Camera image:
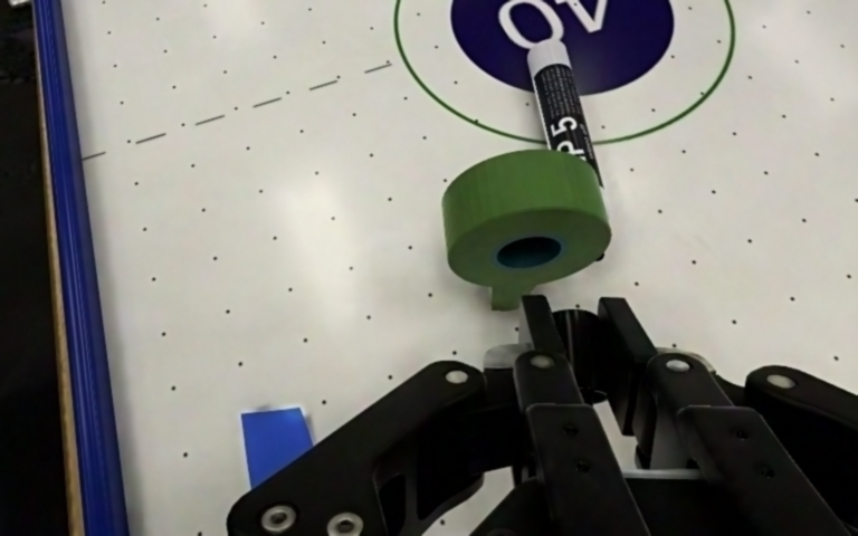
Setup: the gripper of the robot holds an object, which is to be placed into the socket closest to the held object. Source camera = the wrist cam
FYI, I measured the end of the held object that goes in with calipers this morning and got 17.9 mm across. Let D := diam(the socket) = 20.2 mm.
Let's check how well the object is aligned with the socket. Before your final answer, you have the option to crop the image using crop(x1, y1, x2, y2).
crop(430, 190, 650, 410)
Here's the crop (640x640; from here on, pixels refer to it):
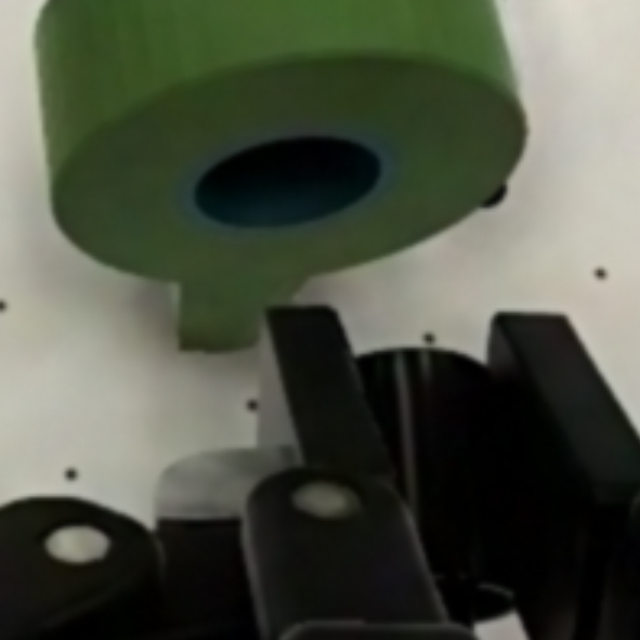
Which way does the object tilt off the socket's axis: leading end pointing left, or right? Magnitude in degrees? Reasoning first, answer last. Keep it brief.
Leading end at (406, 376)
10 mm back along its center line: (413, 473)
If it were straight, that would be at (426, 472)
The difference has a component of 13.0 px left
At about 10.59 px/mm, that's 13.0 / 10.59 = 1.2 mm
Its rear end leans asin(1.2 / 10) = 7° that way, so its leading end points right
So: right, 7 degrees
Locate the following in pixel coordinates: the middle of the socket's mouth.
(287, 184)
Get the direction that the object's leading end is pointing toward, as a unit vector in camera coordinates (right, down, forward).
[0.04, -0.89, 0.45]
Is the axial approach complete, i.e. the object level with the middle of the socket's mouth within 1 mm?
no
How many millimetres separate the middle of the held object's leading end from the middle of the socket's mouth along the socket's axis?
24.8 mm
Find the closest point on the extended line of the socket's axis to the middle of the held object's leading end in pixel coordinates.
(326, 398)
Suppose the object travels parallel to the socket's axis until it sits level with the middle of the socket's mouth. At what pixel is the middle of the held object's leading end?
(361, 160)
